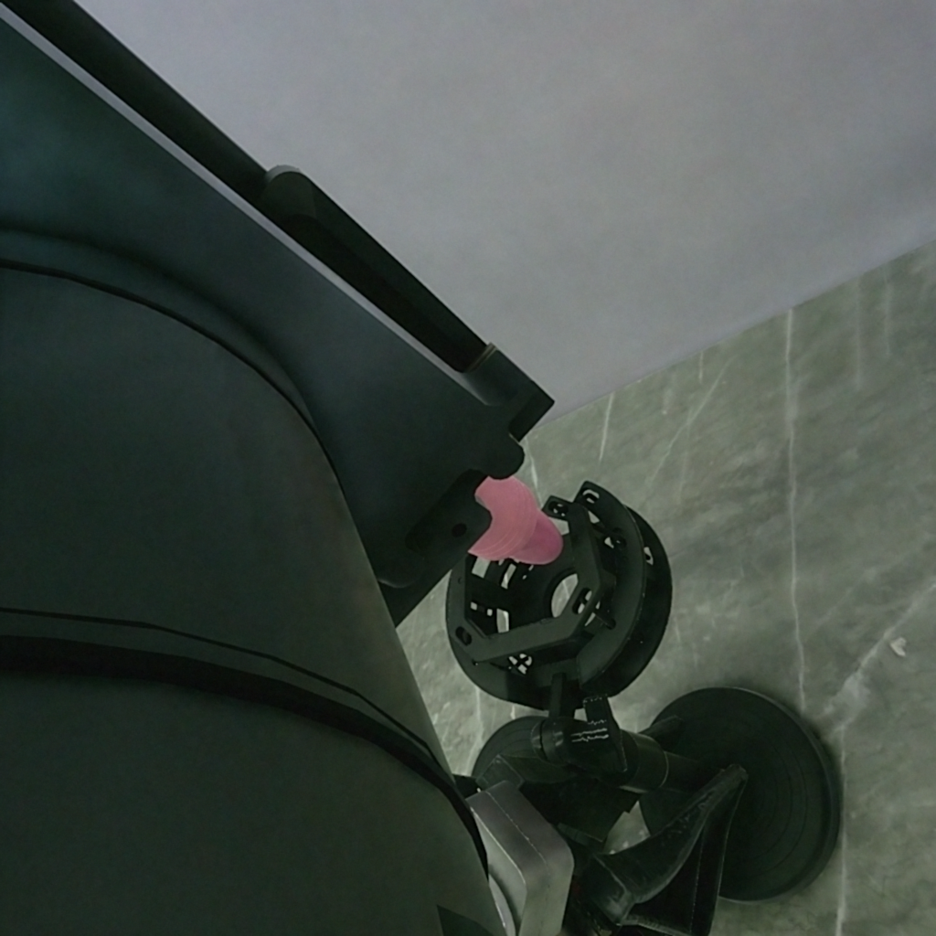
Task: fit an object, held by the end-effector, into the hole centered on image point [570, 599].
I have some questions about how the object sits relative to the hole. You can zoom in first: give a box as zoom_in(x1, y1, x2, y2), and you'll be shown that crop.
zoom_in(420, 400, 770, 750)
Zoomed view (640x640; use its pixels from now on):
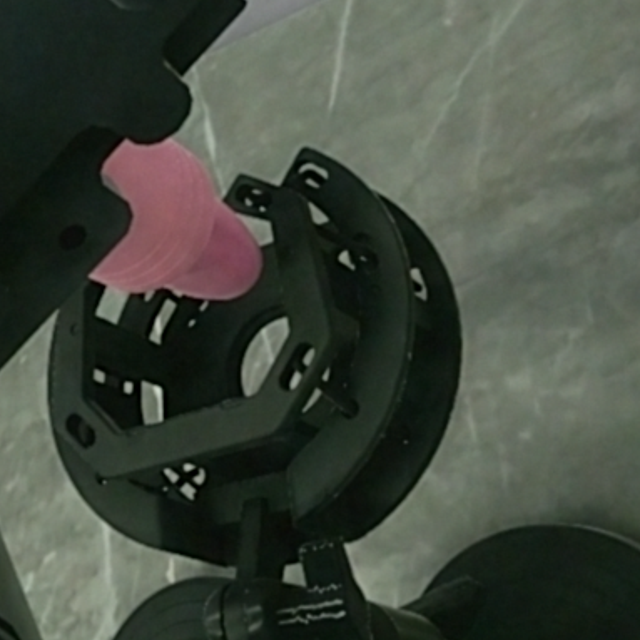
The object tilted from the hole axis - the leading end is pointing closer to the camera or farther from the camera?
Farther
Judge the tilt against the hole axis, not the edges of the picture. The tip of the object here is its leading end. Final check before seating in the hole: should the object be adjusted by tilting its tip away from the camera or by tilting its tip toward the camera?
It should be adjusted by tilting its tip 7° toward the camera.
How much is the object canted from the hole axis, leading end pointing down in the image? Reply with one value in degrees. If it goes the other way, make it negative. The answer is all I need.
-1
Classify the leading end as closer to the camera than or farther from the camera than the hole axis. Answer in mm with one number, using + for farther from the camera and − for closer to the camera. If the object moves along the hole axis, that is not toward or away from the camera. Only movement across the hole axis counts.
-11.8
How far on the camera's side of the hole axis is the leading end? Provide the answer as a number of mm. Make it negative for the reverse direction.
+11.8
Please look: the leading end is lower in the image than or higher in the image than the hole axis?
Higher
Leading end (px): [231, 265]
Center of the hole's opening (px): [275, 364]
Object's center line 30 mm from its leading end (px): [163, 226]
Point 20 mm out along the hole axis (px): [233, 341]
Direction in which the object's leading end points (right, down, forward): [0.57, 0.36, 0.74]
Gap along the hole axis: 49.1 mm
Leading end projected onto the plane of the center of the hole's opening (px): [338, 330]
